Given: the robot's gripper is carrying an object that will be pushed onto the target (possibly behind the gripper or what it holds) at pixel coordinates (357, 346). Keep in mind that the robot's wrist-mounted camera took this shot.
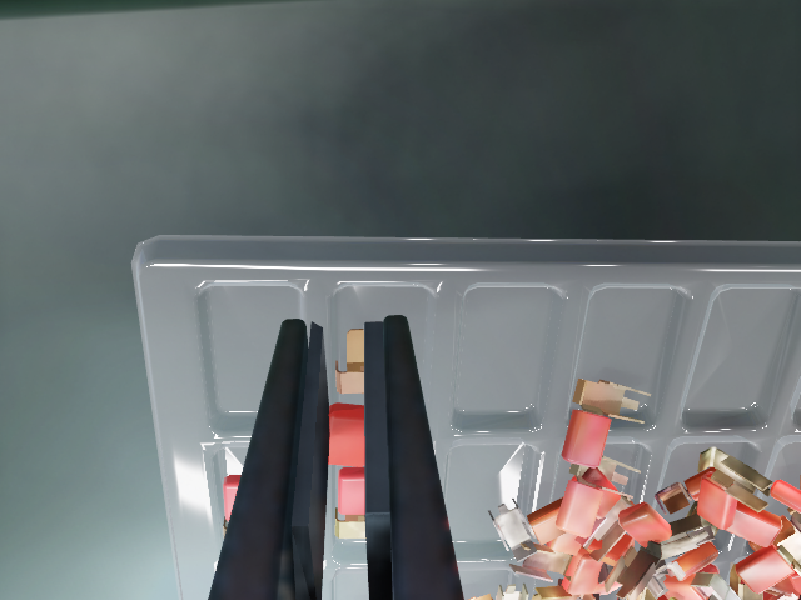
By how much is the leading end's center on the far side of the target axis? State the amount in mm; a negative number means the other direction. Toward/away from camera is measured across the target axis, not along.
1.5

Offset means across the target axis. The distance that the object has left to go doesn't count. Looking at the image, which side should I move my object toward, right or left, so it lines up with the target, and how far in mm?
Right, 2.2 mm

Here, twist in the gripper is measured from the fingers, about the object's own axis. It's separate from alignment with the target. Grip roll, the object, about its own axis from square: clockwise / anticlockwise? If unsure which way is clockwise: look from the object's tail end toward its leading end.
Clockwise

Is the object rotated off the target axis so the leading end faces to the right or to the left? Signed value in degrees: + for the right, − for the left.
1

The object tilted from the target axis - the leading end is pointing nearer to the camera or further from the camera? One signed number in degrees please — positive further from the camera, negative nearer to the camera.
-1

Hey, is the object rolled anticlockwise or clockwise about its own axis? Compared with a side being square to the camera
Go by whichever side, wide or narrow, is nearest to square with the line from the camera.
Clockwise

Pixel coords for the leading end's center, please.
(348, 425)

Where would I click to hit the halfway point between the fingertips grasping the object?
(347, 373)

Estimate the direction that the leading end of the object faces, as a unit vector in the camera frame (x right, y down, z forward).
[-0.04, -0.53, 0.85]

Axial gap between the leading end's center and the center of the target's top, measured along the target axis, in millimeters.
22.5 mm

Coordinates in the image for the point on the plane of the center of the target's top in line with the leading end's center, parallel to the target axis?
(347, 353)
